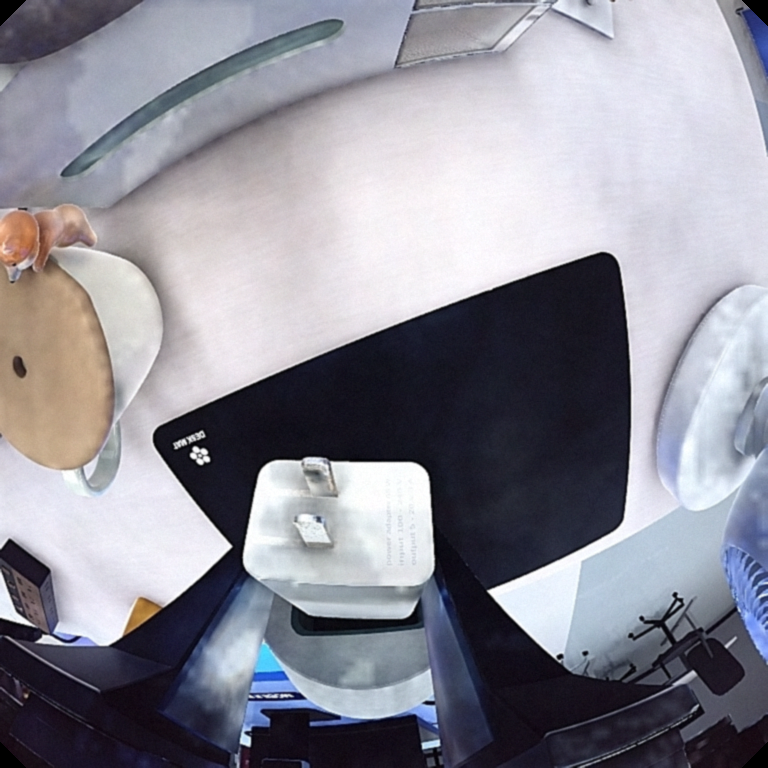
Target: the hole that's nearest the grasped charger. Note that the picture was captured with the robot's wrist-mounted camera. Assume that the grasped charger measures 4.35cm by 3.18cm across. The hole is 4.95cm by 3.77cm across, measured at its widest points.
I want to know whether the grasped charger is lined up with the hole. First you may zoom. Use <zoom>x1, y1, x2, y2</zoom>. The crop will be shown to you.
<zoom>100, 250, 550, 700</zoom>
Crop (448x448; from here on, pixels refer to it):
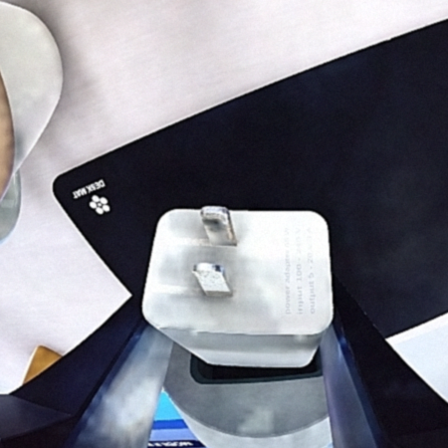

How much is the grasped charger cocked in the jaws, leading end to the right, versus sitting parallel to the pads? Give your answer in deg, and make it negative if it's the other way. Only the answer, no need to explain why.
1

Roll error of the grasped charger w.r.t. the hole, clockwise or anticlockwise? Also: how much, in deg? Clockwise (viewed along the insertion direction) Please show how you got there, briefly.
Across its leading end, its midline runs from x=202, y=325 to x=313, y=328
Matched to the hole, that would run from x=202, y=331 to x=312, y=323
So it's rolled about 6° clockwise
Answer: clockwise, 6°

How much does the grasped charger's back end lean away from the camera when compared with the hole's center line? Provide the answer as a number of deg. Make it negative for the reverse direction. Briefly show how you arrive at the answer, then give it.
Leading end at x=257, y=328
50 mm back along its center line: x=244, y=289
If it were straight, that would be at x=245, y=232
The difference has a component of 46.0 px nearer to the camera
At about 2.34 px/mm, that's 46.0 / 2.34 = 19.7 mm
Its back end leans asin(19.7 / 50) = 23° that way, so its leading end points further from the camera
Answer: -23
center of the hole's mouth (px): x=259, y=338
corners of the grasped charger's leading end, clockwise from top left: x=206, y=289, x=311, y=291, x=314, y=367, x=199, y=363
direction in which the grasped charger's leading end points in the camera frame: [0.01, 0.69, 0.73]
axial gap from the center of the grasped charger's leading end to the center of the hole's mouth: 7.0 mm
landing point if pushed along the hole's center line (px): x=258, y=338
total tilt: 23°
